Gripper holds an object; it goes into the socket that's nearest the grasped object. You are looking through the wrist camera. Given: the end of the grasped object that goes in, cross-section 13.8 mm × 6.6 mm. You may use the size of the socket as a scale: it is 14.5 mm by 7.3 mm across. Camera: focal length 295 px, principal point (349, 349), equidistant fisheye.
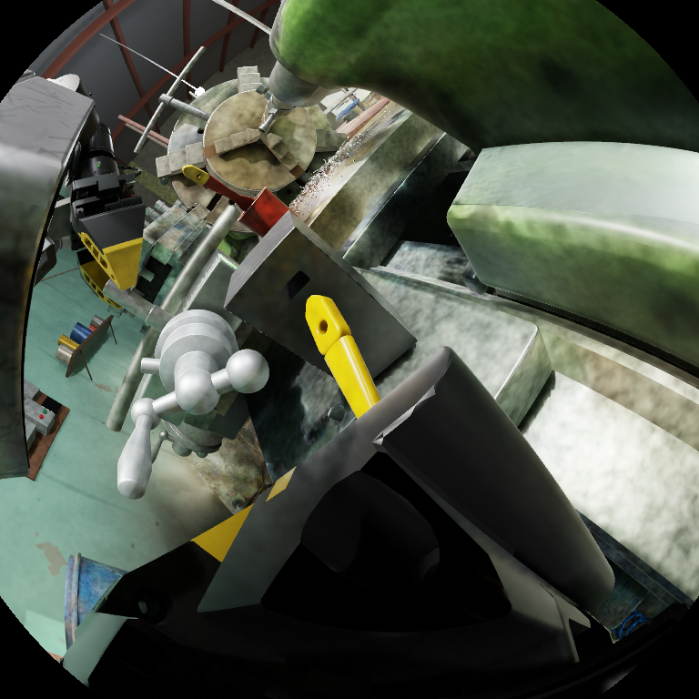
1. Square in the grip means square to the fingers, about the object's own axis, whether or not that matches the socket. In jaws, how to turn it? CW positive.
+14°
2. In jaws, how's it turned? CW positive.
-14°
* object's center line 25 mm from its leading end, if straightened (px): (324, 332)
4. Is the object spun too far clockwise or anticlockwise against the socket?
anticlockwise
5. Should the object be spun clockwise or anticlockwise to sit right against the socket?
clockwise
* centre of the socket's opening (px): (295, 285)
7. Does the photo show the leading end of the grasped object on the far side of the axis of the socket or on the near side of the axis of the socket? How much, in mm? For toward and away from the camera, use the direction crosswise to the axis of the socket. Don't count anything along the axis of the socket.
1 mm to the near side
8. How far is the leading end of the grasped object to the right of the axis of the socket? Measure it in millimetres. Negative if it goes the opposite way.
+7
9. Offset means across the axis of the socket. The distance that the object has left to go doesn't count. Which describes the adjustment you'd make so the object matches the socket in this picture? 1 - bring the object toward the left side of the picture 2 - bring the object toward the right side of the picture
1
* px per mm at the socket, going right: 2.1
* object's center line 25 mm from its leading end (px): (336, 344)
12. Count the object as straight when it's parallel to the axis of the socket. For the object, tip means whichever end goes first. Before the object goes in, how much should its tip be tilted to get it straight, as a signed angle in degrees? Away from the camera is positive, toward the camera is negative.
+17°
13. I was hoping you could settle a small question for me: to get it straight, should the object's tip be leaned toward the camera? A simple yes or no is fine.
No
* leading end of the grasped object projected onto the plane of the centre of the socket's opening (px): (308, 280)
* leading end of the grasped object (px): (313, 298)
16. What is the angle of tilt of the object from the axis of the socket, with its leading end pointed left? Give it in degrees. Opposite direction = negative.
+8
